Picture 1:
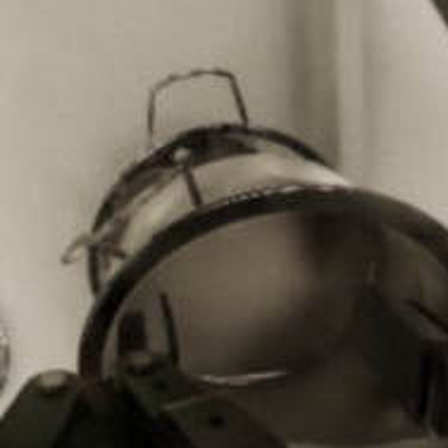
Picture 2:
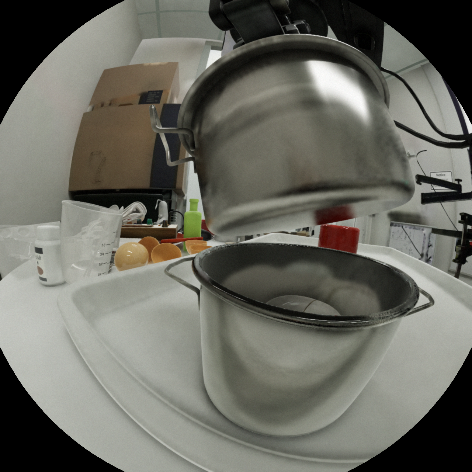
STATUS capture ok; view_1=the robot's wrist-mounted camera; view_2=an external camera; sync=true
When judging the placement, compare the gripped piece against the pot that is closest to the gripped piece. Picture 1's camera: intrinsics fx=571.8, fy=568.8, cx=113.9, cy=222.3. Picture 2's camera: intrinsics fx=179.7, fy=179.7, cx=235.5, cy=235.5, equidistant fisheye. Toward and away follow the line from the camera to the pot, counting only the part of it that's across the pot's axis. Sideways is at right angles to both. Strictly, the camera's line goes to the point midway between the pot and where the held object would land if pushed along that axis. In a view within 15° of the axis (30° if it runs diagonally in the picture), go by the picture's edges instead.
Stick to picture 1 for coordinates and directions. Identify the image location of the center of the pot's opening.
x=227, y=264
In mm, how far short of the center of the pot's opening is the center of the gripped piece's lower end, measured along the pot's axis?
17 mm
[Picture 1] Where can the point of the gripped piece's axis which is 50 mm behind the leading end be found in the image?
x=288, y=390
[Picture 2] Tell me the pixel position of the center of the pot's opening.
x=308, y=261
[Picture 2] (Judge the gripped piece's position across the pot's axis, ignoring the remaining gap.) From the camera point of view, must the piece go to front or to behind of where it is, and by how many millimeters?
To behind, 2 mm
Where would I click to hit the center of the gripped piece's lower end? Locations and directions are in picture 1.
x=245, y=277
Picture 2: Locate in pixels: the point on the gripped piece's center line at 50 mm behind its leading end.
x=287, y=121
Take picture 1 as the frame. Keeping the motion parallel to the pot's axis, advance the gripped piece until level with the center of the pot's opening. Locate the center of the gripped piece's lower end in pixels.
x=232, y=263
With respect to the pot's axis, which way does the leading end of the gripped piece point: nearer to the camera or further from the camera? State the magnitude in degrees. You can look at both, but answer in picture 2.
Nearer, 4 deg
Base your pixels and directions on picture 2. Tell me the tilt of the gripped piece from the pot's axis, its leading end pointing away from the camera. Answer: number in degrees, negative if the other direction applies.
-4
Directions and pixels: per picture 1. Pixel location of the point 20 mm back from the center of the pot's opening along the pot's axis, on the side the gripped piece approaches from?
x=242, y=281
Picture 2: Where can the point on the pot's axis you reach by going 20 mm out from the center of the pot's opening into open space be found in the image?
x=314, y=214
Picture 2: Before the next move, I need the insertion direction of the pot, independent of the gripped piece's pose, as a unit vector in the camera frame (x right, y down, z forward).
[-0.07, 0.99, 0.12]
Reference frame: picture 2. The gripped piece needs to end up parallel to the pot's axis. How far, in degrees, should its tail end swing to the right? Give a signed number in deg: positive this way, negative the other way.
15
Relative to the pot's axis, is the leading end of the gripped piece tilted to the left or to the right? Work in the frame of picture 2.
Right
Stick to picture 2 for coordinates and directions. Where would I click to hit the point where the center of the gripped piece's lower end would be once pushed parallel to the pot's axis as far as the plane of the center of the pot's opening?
x=309, y=262
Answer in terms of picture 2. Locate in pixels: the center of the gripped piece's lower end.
x=313, y=222
